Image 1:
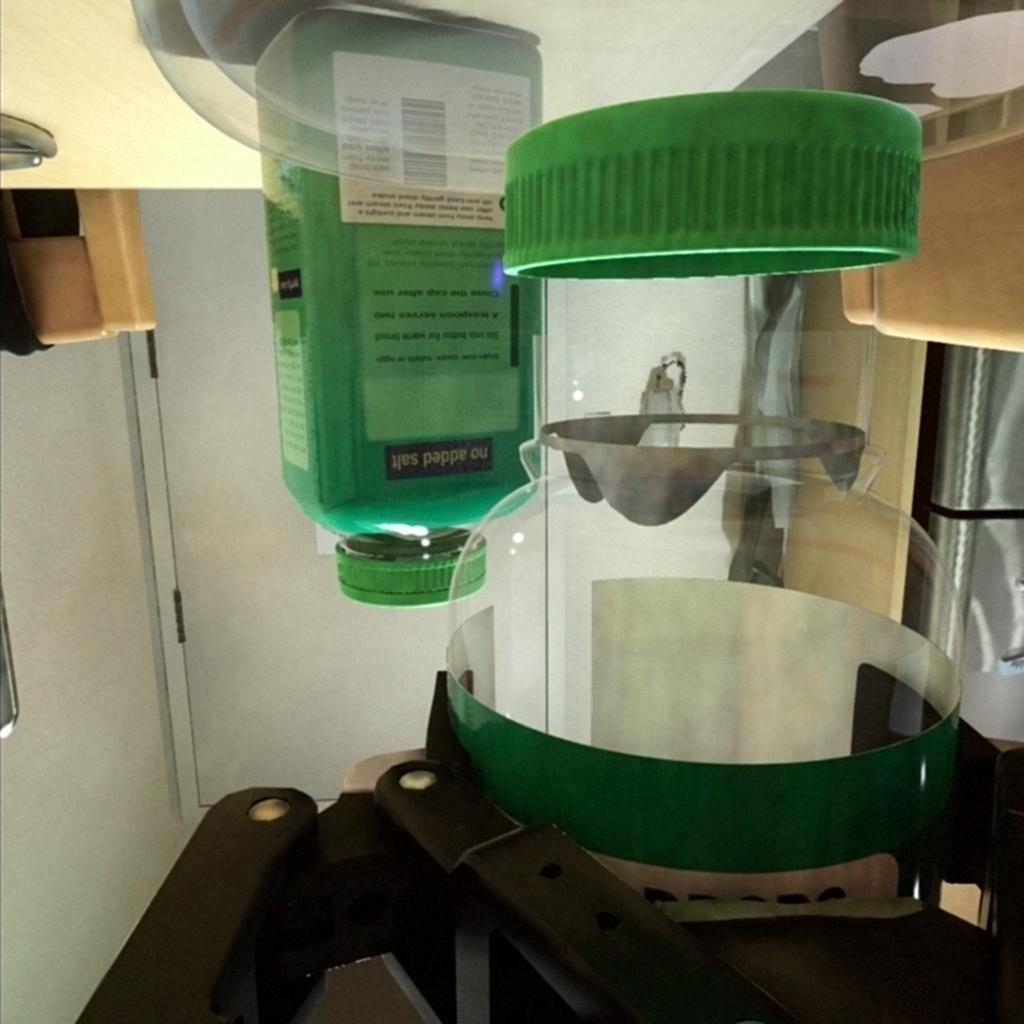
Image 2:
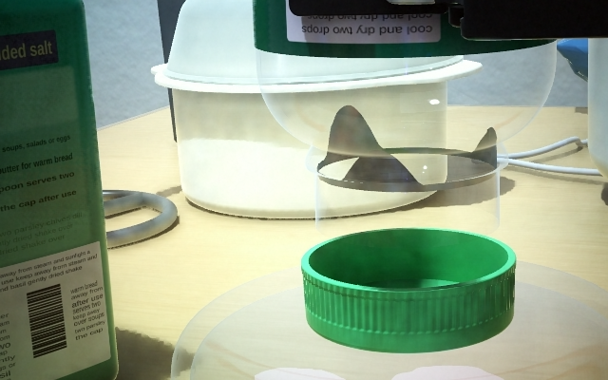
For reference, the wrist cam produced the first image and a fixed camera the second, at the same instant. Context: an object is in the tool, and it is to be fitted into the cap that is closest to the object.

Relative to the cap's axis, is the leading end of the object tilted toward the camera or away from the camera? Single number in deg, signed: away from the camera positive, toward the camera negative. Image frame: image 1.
1

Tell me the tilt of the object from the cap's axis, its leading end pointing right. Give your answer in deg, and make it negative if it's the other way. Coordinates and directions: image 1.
0

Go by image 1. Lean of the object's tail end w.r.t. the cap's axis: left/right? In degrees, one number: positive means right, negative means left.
0

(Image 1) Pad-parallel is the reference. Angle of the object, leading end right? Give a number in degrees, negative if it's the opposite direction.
0
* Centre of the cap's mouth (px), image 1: [700, 264]
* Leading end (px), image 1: [698, 332]
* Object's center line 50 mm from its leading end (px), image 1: [689, 642]
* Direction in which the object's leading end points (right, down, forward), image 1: [-0.02, -0.98, -0.20]
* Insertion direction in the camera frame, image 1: [-0.01, -0.98, -0.22]
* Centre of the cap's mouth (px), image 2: [407, 258]
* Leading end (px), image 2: [407, 222]
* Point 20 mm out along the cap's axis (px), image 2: [405, 187]
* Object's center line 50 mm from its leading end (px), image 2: [404, 41]
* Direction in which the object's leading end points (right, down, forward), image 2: [0.04, 0.97, 0.23]
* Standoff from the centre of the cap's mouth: 10 mm
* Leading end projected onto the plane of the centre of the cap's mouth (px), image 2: [408, 258]
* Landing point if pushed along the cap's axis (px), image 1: [700, 264]

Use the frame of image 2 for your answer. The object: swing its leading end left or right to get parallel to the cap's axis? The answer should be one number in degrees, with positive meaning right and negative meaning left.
1
